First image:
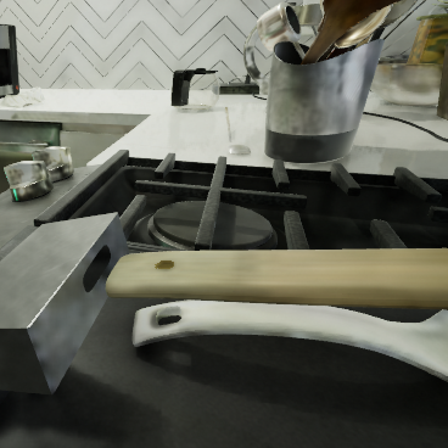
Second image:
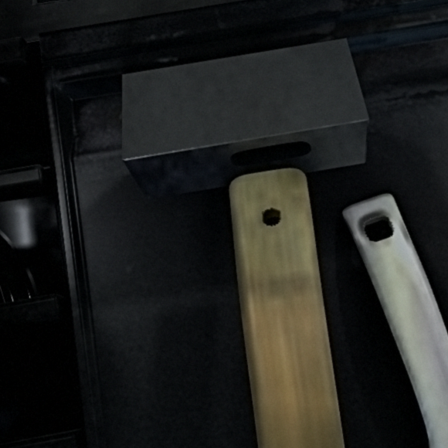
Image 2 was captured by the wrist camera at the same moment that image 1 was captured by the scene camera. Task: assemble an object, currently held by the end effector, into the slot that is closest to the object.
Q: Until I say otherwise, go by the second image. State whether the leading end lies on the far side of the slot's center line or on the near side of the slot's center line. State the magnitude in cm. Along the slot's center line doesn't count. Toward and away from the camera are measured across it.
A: 0.24 cm to the far side
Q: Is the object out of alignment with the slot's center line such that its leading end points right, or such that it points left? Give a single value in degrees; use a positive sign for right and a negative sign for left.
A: +1
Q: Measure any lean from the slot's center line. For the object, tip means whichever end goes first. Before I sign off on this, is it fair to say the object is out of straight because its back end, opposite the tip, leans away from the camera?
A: Yes
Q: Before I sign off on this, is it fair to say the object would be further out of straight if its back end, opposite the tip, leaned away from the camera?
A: Yes
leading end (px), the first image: (115, 274)
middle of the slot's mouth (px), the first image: (97, 266)
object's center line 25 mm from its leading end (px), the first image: (188, 273)
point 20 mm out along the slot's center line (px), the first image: (151, 261)
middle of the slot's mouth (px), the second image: (270, 153)
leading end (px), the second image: (266, 175)
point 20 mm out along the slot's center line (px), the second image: (278, 201)
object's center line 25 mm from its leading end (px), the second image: (275, 240)
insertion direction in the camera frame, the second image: [-0.16, -0.90, 0.41]
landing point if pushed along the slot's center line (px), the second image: (264, 159)
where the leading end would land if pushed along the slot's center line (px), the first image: (97, 275)
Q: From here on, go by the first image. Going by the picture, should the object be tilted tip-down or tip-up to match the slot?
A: tip-down
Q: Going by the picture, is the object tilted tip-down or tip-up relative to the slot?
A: tip-up
